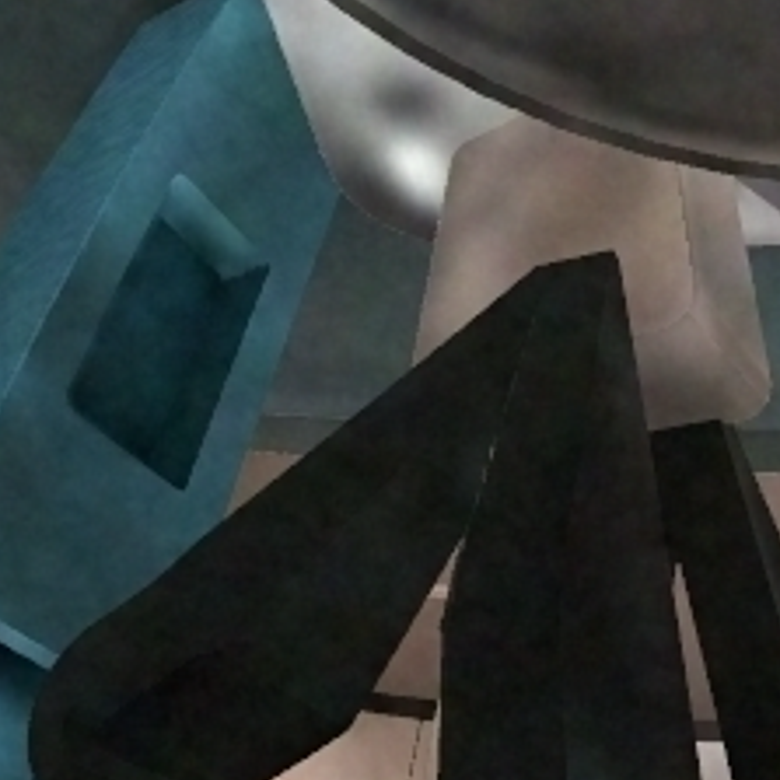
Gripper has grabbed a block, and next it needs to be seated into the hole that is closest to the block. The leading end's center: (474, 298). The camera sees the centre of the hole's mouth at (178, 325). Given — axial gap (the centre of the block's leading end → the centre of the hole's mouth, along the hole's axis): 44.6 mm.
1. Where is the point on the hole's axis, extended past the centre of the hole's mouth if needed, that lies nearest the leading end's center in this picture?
(412, 262)

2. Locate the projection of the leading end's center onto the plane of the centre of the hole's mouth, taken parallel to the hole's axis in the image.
(243, 353)

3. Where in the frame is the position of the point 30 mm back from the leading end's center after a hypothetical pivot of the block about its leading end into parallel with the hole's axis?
(679, 245)

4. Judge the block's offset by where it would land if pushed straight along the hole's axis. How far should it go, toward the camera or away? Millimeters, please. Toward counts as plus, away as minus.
+12.4 mm

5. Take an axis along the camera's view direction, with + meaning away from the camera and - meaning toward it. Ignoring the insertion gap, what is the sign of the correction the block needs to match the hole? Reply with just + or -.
-

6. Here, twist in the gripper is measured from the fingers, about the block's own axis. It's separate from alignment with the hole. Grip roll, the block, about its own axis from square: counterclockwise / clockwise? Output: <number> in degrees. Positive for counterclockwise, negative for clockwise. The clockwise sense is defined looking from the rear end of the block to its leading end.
1.4

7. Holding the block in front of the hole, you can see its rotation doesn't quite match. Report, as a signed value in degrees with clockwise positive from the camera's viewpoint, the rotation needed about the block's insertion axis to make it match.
+2.4 degrees
